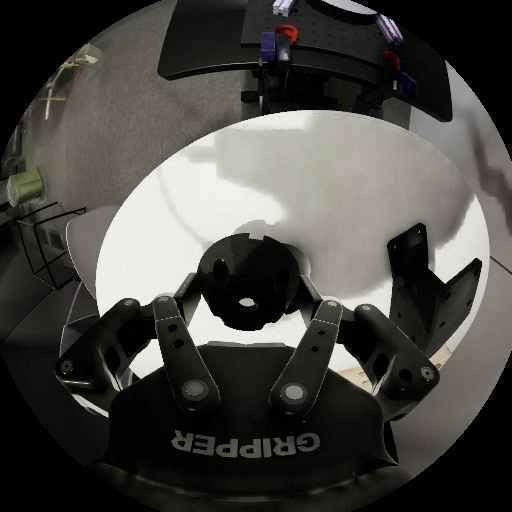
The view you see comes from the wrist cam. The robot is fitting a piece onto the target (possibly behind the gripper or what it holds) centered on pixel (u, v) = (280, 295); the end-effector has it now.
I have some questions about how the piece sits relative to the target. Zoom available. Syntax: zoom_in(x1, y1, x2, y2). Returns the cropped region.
zoom_in(140, 160, 350, 370)
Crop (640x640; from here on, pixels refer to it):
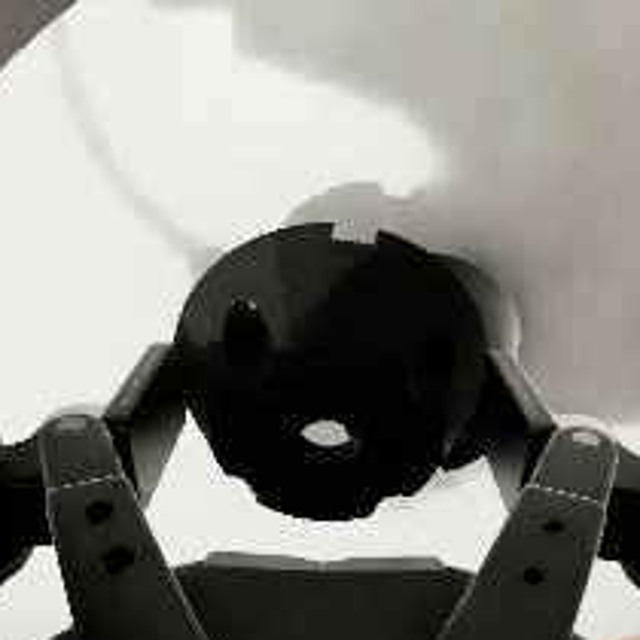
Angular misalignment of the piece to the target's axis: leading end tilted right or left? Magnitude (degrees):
left, 5 degrees
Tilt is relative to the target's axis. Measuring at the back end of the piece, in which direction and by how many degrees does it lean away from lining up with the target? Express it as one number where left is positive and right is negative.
-5°
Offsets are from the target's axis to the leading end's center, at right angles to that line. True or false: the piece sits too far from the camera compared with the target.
False
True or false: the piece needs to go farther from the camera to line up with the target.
True
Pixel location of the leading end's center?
(329, 374)
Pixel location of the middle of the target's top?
(428, 411)
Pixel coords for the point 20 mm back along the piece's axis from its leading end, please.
(328, 430)
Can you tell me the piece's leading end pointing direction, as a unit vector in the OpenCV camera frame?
[-0.02, -0.45, 0.90]
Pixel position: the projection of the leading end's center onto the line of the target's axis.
(430, 448)
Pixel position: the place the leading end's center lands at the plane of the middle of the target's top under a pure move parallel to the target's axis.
(336, 340)
